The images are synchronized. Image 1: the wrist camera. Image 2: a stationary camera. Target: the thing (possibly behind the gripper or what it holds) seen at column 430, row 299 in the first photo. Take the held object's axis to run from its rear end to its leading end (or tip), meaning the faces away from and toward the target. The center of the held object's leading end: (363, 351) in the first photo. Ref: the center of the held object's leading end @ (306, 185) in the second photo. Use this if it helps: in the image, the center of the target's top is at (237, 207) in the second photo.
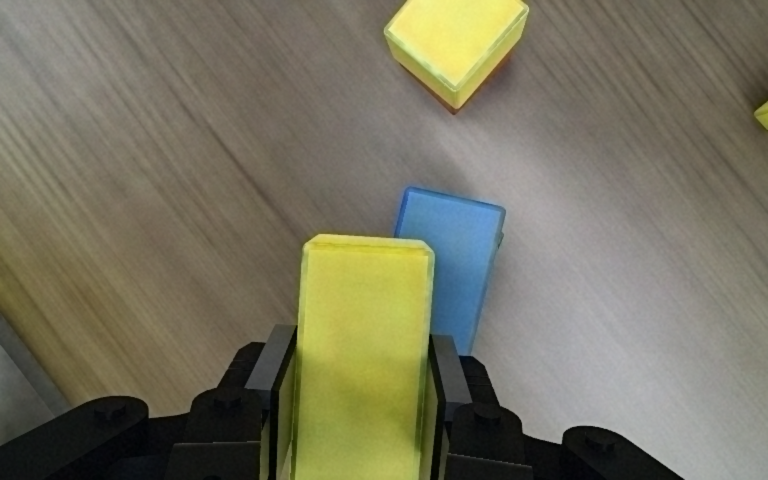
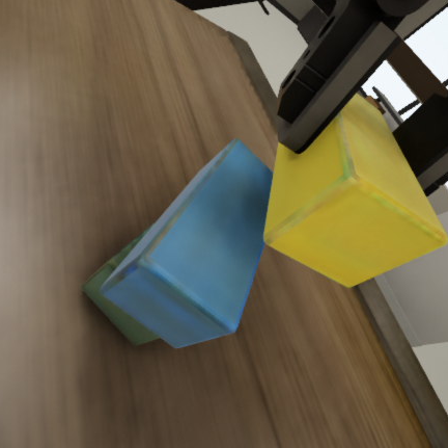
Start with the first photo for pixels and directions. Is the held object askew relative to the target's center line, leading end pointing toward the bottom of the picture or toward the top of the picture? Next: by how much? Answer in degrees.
up, 1 degree
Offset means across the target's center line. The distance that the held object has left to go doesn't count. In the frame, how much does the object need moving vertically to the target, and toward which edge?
12.2 mm, toward the top edge
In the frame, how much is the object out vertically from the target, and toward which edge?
12.2 mm, toward the bottom edge
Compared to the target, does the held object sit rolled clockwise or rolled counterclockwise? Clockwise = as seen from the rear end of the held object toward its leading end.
counterclockwise
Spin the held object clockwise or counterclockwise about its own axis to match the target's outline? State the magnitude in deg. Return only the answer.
clockwise, 9 degrees
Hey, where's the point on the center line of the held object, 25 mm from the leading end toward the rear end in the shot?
(361, 378)
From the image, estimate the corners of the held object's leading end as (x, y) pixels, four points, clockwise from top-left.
(315, 232), (426, 240), (409, 467), (300, 460)
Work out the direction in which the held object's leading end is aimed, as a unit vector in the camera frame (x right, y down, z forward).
[-0.01, -0.07, 1.00]
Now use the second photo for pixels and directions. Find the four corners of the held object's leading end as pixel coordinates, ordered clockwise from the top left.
(280, 121), (330, 155), (350, 291), (260, 243)
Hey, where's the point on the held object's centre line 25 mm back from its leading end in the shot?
(361, 139)
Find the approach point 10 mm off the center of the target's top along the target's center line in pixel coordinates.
(258, 194)
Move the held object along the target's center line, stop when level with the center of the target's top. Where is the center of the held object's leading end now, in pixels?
(277, 203)
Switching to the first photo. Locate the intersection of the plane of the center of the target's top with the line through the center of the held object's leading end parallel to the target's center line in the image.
(371, 340)
